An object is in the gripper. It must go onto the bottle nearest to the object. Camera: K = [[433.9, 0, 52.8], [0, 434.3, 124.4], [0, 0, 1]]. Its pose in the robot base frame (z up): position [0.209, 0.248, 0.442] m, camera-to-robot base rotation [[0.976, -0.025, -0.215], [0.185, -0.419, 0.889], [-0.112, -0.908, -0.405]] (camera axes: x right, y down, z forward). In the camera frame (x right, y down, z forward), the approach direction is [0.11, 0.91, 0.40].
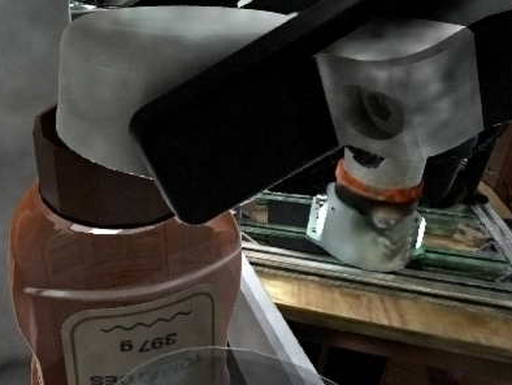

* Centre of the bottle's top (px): (112, 117)
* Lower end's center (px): (175, 126)
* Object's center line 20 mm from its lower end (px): (182, 37)
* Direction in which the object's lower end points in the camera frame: [0.02, 0.93, 0.37]
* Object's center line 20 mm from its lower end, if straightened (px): (175, 39)
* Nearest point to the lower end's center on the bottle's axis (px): (111, 92)
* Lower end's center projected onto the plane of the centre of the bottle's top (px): (174, 156)
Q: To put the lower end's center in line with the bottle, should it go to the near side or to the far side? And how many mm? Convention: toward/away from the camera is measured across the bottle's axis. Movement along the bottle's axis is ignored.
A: Far side, 24.1 mm
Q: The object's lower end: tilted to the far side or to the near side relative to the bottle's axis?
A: Near side
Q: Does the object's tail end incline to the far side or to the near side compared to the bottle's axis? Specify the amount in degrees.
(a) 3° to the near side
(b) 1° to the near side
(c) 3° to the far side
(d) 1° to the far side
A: c
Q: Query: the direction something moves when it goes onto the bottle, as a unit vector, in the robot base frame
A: [0.00, 0.00, -1.00]
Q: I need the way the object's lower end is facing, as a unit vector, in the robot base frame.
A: [-0.08, -0.06, -1.00]
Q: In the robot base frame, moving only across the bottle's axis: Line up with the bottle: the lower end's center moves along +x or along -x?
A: -x
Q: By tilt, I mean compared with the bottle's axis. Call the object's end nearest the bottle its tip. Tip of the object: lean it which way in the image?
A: Right
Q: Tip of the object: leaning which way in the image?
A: Left
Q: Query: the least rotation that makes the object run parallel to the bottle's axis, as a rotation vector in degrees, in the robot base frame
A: [3, -5, 0]
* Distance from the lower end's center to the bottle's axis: 28.6 mm
